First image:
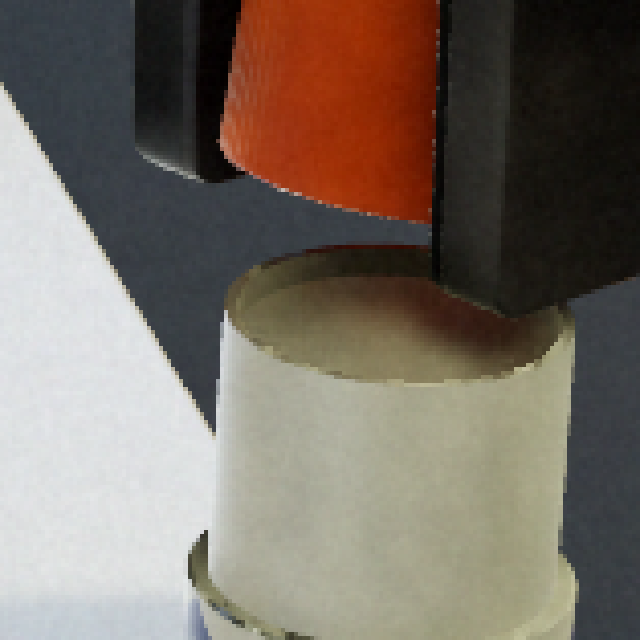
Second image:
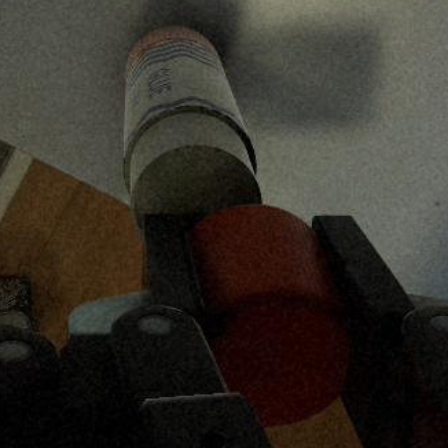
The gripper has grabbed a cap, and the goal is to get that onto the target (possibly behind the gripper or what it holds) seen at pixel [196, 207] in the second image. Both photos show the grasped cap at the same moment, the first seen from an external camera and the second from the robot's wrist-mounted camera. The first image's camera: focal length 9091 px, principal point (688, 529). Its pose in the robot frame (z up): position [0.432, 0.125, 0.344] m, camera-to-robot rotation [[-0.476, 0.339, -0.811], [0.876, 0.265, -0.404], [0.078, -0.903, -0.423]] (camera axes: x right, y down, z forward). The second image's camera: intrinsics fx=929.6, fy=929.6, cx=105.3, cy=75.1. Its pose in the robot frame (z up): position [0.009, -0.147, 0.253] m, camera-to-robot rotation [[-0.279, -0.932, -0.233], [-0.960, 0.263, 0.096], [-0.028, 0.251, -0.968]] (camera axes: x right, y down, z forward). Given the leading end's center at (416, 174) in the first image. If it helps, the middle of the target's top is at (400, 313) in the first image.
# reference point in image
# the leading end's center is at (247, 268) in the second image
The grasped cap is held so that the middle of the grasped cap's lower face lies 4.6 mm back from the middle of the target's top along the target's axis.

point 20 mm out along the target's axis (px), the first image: (419, 36)
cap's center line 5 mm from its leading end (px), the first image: (427, 103)
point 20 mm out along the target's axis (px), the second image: (204, 256)
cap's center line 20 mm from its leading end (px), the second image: (268, 345)
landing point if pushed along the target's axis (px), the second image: (244, 257)
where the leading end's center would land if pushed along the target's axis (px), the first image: (411, 236)
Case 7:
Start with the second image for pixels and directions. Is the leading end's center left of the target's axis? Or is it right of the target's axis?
right
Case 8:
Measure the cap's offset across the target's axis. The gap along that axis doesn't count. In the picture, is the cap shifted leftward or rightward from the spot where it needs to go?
It's shifted rightward.
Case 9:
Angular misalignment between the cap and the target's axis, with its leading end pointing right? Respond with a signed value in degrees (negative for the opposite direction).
-1
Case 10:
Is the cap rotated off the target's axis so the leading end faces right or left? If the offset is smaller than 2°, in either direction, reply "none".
none
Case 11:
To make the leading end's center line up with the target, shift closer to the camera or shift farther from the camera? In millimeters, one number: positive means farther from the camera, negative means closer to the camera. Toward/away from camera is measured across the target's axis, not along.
-11
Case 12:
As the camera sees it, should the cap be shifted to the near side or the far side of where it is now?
the near side
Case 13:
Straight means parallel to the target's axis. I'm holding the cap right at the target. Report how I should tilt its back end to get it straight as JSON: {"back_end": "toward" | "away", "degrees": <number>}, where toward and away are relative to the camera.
{"back_end": "toward", "degrees": 10}
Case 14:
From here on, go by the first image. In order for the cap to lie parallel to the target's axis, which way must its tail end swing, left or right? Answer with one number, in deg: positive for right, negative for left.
-5
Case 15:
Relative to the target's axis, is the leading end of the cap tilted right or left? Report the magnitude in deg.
left, 5°
